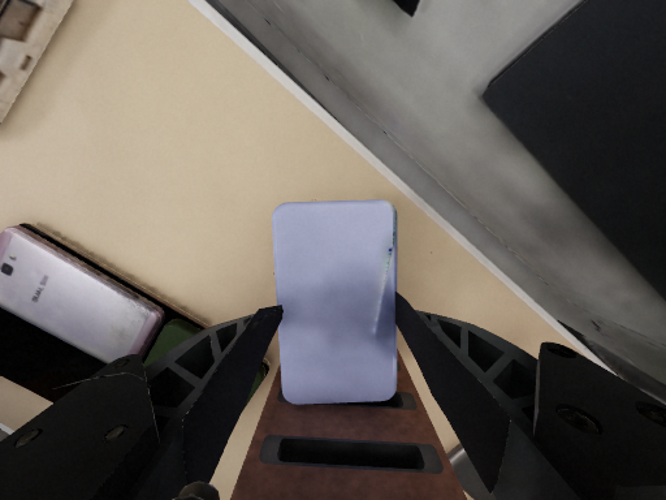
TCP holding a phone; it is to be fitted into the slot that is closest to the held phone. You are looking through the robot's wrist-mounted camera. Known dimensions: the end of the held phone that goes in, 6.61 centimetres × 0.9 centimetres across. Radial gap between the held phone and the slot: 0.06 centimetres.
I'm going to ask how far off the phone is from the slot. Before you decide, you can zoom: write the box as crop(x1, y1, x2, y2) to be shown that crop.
crop(150, 160, 490, 500)
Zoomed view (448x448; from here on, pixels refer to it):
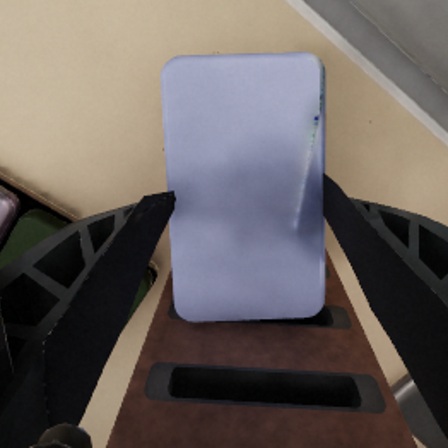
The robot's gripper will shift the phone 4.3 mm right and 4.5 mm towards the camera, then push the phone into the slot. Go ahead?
Not yet. That move goes the wrong way. Swing the phone's tail end 5° right and 2° towards the camera, pivoting on its leading end. Move the phone 4.3 mm right and 4.5 mm away from the camera. Then push it straight in.
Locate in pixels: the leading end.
(249, 314)
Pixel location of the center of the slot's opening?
(259, 312)
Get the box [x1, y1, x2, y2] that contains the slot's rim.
[186, 300, 333, 325]
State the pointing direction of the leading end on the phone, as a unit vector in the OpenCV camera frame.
[0.03, 0.99, 0.11]
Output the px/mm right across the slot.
2.2
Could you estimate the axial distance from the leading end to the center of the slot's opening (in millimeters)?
2.3 mm
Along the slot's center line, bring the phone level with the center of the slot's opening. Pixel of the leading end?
(249, 319)
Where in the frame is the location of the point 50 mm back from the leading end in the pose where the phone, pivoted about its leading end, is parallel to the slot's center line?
(257, 210)
